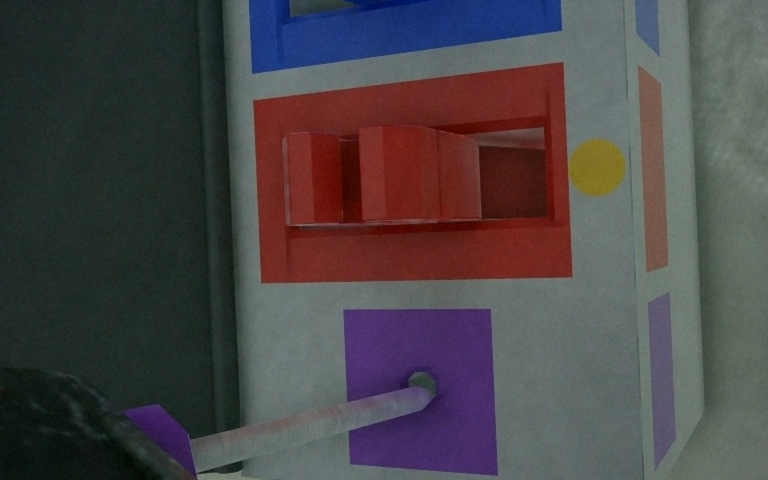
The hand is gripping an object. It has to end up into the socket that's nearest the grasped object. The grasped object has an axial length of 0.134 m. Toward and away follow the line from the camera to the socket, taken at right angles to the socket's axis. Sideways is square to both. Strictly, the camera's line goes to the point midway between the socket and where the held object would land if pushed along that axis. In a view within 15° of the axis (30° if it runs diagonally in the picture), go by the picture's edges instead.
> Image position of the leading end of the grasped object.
[427, 395]
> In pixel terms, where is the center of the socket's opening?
[417, 389]
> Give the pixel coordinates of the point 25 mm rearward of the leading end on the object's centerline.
[352, 415]
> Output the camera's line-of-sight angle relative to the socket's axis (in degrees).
26
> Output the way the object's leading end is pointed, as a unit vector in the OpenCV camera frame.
[0.60, -0.01, 0.80]
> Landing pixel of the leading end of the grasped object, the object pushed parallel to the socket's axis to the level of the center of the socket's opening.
[430, 394]
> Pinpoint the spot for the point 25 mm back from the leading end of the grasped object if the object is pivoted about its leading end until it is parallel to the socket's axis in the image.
[374, 420]
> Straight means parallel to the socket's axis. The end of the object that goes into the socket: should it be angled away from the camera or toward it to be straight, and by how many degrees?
Away from the camera, 10°
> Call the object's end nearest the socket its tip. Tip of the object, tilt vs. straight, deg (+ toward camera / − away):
10°
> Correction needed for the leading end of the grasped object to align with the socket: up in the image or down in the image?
Up
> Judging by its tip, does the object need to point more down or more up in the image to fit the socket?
up
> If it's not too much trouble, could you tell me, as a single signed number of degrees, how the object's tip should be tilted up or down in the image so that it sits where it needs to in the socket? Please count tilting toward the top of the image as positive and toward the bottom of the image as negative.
+6°
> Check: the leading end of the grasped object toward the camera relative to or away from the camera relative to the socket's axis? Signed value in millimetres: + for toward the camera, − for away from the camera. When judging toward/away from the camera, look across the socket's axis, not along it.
2.3
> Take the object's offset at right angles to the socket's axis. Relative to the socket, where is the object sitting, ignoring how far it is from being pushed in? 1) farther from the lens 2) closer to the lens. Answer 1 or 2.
2
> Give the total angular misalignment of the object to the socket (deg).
11
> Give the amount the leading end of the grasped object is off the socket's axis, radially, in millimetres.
3.0
